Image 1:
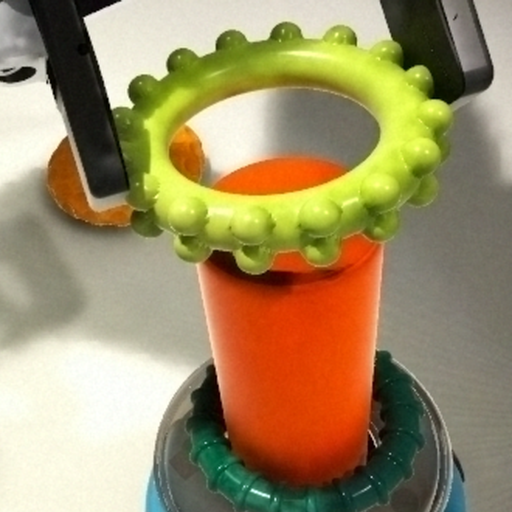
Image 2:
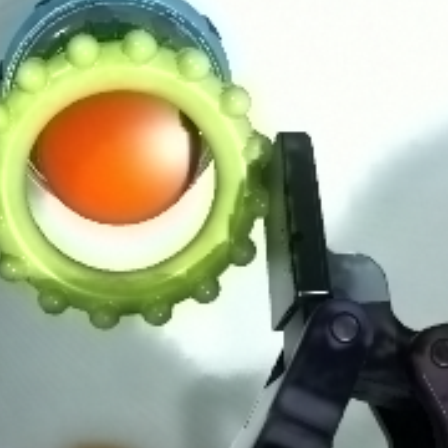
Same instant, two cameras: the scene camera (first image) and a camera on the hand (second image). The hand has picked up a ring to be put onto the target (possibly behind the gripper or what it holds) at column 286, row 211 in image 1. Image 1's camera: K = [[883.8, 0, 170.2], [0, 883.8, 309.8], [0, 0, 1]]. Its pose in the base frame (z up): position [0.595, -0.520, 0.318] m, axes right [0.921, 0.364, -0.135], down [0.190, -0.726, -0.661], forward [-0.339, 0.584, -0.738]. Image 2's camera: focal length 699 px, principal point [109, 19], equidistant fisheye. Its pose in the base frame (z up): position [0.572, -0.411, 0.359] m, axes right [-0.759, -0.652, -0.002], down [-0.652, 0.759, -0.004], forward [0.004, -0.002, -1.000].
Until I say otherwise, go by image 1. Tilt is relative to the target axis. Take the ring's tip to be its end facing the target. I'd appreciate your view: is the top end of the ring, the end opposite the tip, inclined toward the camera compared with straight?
No
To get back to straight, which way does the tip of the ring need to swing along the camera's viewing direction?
Away from the camera
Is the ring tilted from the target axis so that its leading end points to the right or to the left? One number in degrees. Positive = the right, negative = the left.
1
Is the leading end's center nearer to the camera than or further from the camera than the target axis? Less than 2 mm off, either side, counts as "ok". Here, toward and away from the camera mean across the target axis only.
further
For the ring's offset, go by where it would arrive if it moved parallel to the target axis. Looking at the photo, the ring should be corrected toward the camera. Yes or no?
Yes
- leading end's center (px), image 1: [274, 166]
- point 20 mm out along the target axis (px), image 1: [282, 133]
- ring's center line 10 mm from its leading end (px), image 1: [271, 125]
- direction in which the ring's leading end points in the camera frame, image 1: [0.15, 0.69, 0.71]
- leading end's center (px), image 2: [120, 176]
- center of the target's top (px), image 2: [119, 148]
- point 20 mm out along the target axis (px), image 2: [120, 165]
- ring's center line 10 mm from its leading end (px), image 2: [120, 187]
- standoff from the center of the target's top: 8 mm
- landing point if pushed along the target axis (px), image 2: [119, 168]
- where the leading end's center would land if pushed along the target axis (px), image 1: [276, 197]
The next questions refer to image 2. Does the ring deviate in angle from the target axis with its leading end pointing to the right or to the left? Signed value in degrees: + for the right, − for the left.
0
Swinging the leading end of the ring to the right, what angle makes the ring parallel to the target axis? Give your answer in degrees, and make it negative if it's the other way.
0
